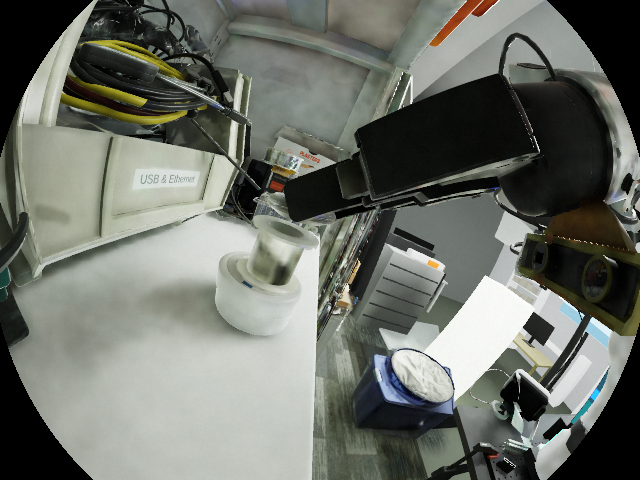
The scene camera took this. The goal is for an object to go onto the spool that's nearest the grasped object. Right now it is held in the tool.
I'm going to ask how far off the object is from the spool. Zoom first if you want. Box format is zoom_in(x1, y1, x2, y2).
zoom_in(210, 150, 370, 310)
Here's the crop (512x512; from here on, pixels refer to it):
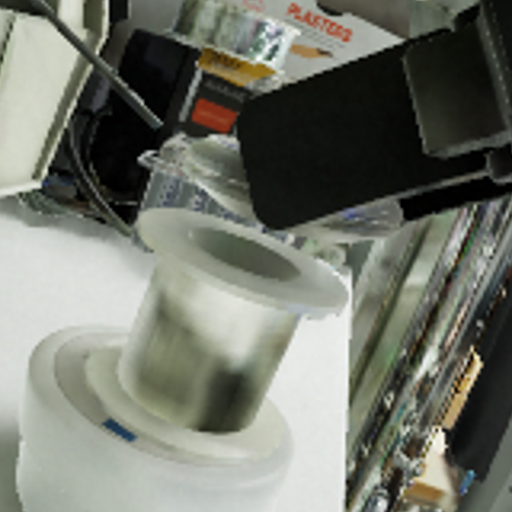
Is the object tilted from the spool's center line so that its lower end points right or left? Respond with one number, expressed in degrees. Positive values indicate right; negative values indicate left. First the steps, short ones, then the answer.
Lower end at (284, 218)
10 mm back along its center line: (300, 169)
If it were straight, that would be at (303, 170)
The difference has a component of 3.7 px left
At about 5.26 px/mm, that's 3.7 / 5.26 = 0.7 mm
Its back end leans asin(0.7 / 10) = 4° that way, so its lower end points right
So: +4
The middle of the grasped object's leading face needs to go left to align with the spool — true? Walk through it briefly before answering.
Lower end at (284, 218), spool at (244, 251)
Gap along the axis ≈ 7.7 mm
Pushed straight on, it lands at (269, 255)
Its miss has a component of 25.1 px right
Scale that way ≈ 5.23 px/mm
Offset = 25.1 / 5.23 = 4.8 mm
So: yes
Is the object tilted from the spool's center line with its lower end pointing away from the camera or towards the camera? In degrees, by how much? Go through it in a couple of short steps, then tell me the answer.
If it were straight, the object would be seen about 80° from end-on
It's seen about 80° from end-on
Its back end leans 80 - 80 = 0°
So: 0°
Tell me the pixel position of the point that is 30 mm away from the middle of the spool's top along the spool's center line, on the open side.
(303, 101)
